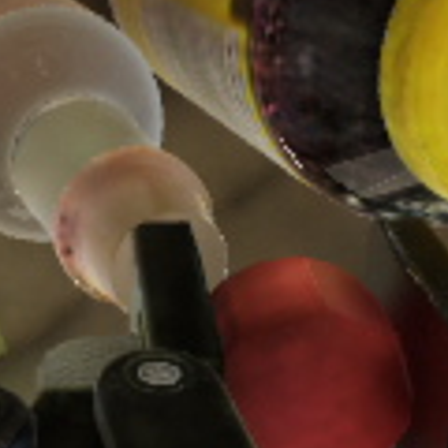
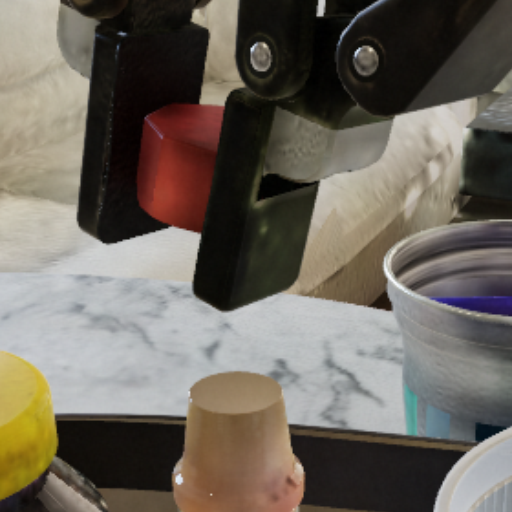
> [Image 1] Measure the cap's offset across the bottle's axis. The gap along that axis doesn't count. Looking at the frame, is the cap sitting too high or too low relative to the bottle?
Too high

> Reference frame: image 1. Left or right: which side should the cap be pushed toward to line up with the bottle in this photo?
left

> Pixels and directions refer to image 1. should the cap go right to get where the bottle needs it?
no

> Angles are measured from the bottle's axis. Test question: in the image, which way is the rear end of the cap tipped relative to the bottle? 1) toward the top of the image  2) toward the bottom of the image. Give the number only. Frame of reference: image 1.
2

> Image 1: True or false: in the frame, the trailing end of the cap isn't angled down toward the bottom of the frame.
False

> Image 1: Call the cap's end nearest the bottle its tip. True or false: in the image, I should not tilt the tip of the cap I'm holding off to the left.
False

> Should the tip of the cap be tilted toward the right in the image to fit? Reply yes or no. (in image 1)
no

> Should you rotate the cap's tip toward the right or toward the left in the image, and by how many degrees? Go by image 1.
Toward the left, 10°
